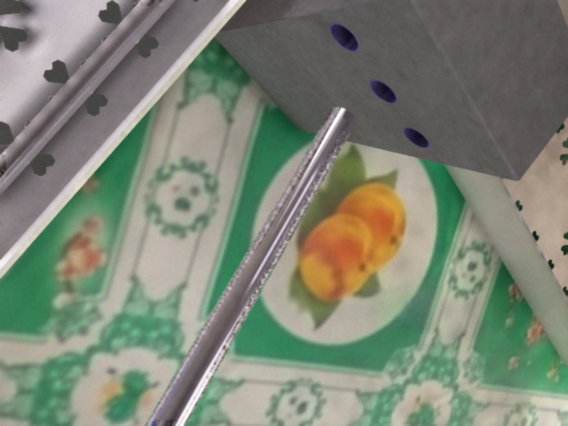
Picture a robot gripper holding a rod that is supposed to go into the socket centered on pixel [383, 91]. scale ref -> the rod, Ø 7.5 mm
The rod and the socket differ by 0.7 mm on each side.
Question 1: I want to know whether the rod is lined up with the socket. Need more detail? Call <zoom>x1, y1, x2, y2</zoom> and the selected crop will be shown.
<zoom>200, 0, 440, 240</zoom>
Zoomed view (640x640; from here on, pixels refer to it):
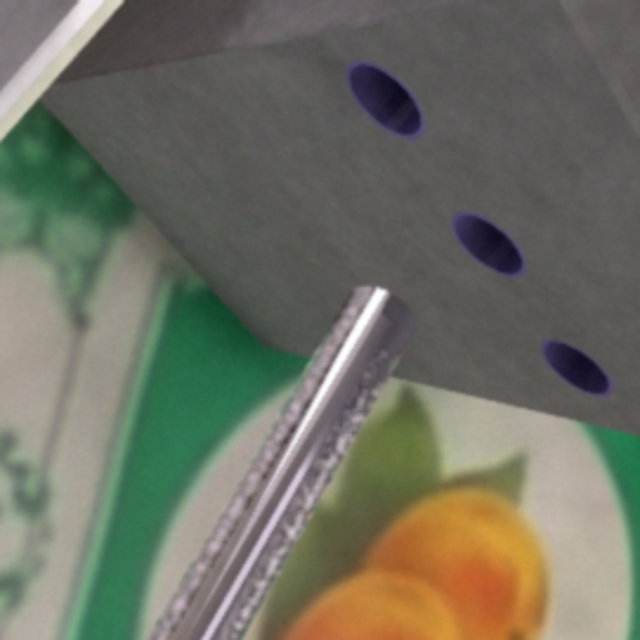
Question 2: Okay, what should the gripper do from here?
Tilt the rod's back end 8.4° left and 12.9° away from the camera, pivoting on its leading end. Shift the rod 4 mm right and 9 mm away from the camera. Then guide it straight in.
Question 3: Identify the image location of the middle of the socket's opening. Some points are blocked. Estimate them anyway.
(488, 245)
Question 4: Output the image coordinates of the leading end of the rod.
(382, 312)
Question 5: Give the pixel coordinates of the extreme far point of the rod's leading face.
(371, 329)
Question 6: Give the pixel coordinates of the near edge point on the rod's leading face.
(394, 294)
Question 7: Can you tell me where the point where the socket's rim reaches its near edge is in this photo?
(500, 230)
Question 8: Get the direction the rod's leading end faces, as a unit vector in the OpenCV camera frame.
[0.48, -0.82, 0.31]
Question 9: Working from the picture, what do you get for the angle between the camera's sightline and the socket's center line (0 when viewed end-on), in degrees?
65.5°
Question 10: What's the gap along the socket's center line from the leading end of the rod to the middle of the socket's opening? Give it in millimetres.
16 mm
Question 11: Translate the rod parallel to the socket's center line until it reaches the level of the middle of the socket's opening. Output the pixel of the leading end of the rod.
(483, 189)
